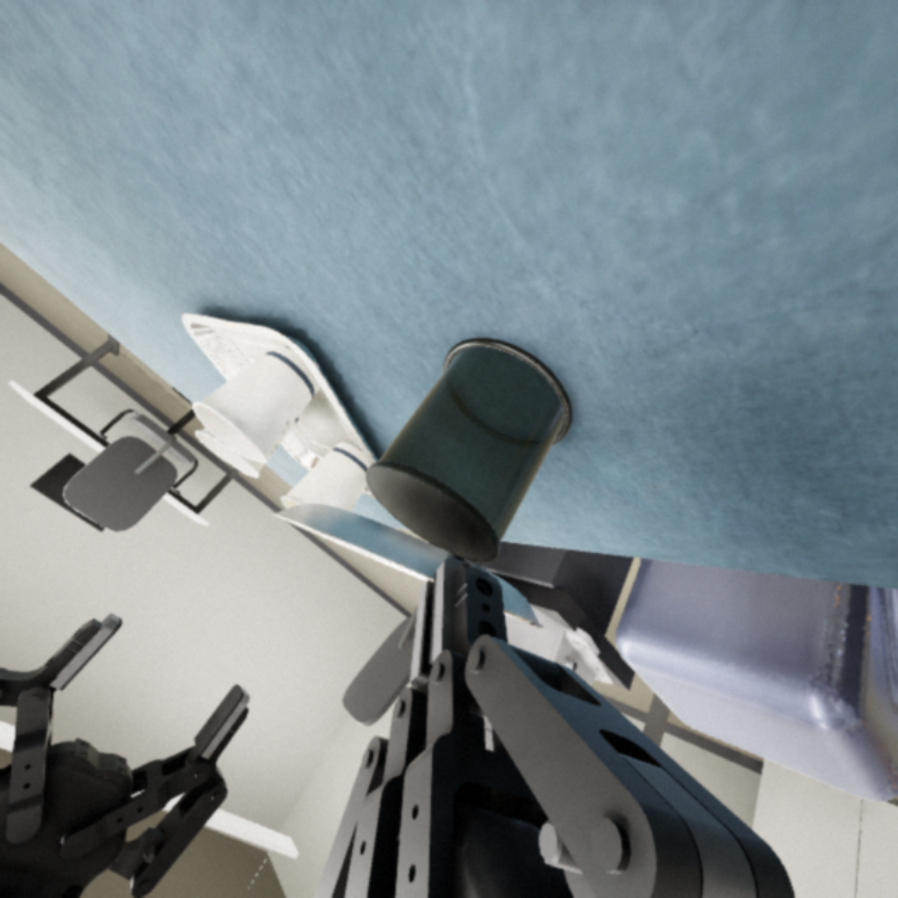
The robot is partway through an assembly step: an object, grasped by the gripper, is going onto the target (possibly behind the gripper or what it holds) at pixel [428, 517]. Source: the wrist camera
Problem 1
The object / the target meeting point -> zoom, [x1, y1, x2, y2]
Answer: [250, 320, 560, 630]
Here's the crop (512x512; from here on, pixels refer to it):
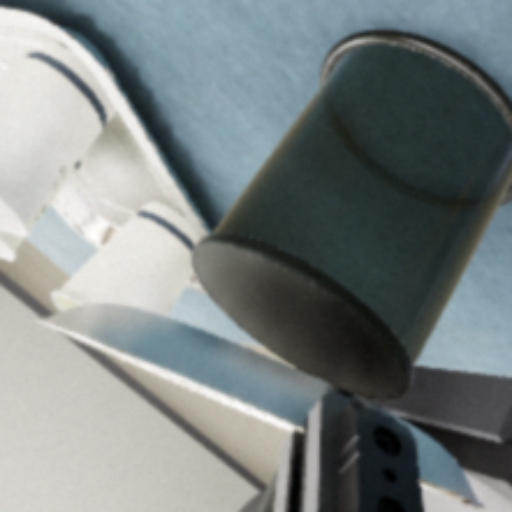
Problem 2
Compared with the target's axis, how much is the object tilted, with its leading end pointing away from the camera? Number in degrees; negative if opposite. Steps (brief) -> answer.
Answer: If it were straight, the object would be seen about 76° from end-on
It's seen about 86° from end-on
Its back end leans 86 - 76 = 10° away from the camera, so its leading end points towards the camera
Answer: -10
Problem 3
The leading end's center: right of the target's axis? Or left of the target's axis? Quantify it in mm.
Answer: Right, 3.1 mm
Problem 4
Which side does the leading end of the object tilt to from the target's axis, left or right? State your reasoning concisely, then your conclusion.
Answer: Leading end at (275, 373)
10 mm back along its center line: (262, 404)
If it were straight, that would be at (257, 401)
The difference has a component of 5.9 px right
At about 3.31 px/mm, that's 5.9 / 3.31 = 1.8 mm
Its back end leans asin(1.8 / 10) = 10° that way, so its leading end points left
Answer: Left
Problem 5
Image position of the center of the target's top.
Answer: (294, 326)
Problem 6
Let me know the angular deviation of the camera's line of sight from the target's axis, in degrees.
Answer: 72 deg
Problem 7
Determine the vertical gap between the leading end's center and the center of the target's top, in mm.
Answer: 18.8 mm
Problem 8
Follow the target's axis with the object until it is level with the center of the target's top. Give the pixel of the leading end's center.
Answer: (307, 324)
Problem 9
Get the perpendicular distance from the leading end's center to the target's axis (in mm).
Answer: 9.4 mm
